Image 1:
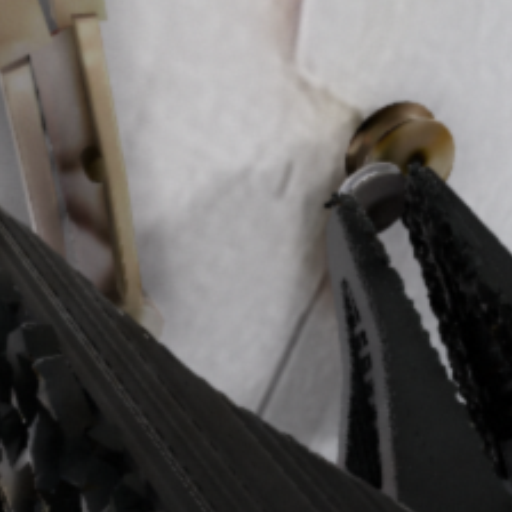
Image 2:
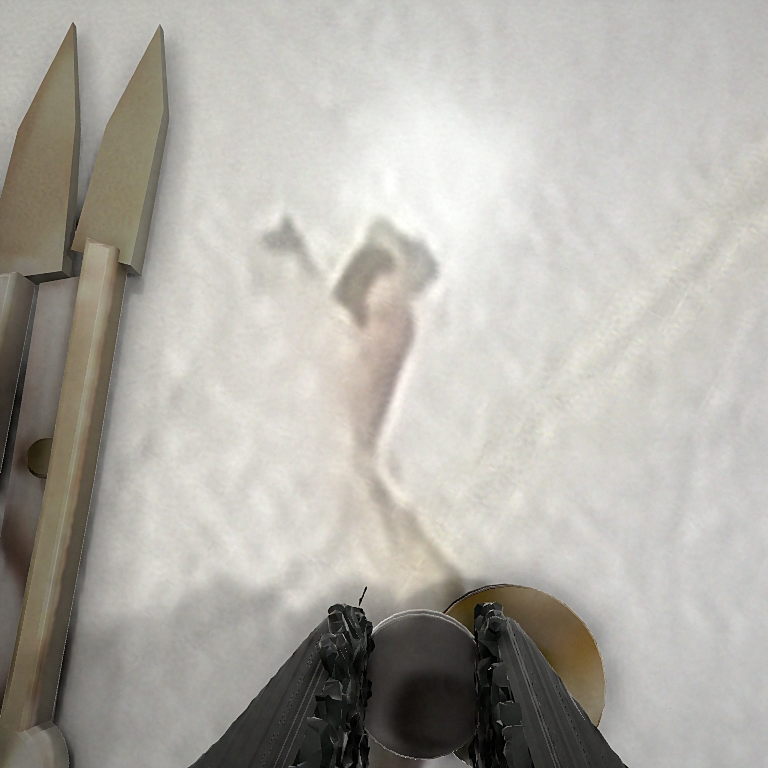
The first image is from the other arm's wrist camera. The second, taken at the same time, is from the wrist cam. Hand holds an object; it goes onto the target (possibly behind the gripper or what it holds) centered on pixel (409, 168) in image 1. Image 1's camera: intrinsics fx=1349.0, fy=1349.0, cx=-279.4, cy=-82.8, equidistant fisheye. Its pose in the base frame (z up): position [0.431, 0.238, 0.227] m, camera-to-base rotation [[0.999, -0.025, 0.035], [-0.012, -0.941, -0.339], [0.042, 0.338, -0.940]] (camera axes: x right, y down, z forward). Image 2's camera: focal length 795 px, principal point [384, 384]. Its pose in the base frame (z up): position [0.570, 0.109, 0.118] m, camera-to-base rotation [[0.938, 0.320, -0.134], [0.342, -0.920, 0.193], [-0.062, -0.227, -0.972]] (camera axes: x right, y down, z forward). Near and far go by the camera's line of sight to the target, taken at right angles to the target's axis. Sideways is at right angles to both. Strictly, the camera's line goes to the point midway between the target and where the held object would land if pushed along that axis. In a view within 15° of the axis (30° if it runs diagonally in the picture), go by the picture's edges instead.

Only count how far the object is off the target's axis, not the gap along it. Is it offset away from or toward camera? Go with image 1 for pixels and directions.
Toward
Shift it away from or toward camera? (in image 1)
Away
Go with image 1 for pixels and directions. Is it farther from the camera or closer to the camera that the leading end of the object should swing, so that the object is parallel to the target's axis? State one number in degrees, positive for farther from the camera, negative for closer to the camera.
6
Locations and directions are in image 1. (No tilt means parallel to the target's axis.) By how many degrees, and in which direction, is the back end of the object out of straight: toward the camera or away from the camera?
6°, away from the camera
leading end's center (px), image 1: [367, 194]
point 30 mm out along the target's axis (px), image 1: [477, 243]
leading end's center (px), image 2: [420, 677]
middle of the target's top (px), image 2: [512, 680]
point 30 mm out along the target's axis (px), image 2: [544, 724]
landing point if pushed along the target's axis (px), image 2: [421, 674]
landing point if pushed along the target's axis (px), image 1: [361, 187]
